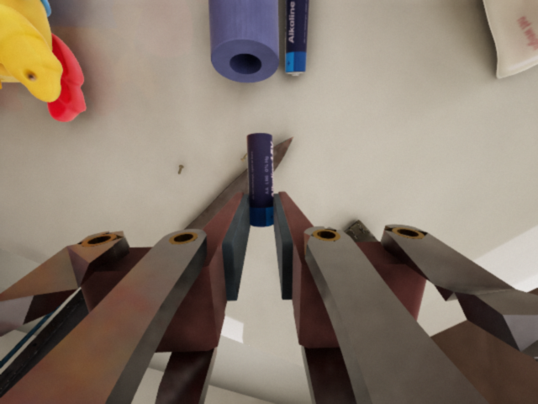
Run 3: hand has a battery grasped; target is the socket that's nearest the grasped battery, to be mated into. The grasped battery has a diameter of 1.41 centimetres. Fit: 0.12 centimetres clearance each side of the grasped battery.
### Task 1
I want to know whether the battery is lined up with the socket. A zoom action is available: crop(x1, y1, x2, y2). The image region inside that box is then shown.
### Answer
crop(120, 20, 350, 250)
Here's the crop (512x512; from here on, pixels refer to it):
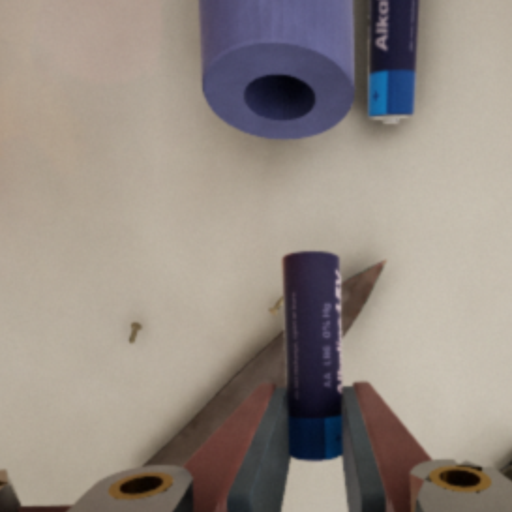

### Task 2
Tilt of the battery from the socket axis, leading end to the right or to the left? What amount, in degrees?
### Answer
0 deg

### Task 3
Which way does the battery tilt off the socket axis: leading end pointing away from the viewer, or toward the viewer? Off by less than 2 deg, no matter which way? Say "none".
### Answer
toward

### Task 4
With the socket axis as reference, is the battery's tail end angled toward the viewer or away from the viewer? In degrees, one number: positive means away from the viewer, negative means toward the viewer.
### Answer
4

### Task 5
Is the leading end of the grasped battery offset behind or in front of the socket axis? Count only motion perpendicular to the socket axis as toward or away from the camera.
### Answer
behind

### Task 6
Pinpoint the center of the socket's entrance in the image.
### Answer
(280, 99)

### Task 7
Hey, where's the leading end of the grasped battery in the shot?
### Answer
(311, 256)

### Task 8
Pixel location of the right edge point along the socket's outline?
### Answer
(315, 100)

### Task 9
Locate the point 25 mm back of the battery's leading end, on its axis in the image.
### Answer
(313, 361)

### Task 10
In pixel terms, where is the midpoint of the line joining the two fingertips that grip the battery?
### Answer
(315, 425)

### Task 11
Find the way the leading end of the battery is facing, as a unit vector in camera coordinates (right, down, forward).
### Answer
[-0.02, -0.99, -0.13]

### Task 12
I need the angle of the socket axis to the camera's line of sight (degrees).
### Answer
58

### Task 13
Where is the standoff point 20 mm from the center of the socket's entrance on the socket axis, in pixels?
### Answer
(282, 188)

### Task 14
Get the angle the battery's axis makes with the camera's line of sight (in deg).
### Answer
79

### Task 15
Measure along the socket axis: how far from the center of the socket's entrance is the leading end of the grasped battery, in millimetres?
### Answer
35.5 mm

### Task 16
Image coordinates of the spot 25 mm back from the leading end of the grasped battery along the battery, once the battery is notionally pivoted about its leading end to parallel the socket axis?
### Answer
(313, 361)

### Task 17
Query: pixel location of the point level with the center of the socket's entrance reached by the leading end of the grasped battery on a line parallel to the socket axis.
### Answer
(307, 103)
